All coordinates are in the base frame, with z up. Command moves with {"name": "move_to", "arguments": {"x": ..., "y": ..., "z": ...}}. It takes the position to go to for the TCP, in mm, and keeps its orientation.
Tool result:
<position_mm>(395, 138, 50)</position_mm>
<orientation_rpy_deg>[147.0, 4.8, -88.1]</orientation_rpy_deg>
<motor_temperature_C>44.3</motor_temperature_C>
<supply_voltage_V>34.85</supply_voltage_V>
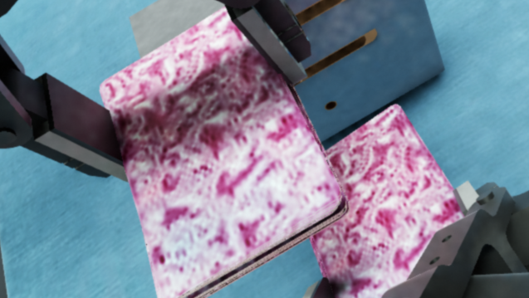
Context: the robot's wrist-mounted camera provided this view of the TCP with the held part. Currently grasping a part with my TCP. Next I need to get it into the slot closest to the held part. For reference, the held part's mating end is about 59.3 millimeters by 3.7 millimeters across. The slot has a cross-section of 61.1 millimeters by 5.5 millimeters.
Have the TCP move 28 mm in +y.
{"name": "move_to", "arguments": {"x": 395, "y": 166, "z": 50}}
